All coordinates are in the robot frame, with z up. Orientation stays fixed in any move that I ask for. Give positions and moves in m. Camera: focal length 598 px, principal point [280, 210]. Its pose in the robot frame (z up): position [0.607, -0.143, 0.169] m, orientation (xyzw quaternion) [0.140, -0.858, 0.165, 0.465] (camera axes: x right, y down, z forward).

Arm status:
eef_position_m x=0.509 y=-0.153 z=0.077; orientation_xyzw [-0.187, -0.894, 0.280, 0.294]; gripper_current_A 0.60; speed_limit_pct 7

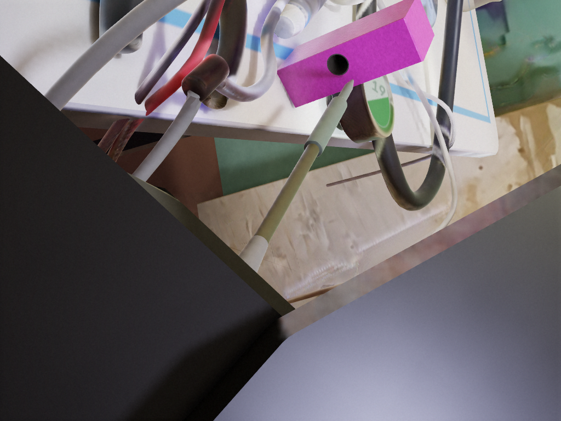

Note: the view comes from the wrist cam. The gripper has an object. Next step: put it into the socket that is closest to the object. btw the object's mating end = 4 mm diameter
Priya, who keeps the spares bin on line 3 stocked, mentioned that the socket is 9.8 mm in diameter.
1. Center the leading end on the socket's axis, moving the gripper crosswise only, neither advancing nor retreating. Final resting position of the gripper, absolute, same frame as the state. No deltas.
x=0.515 y=-0.157 z=0.071
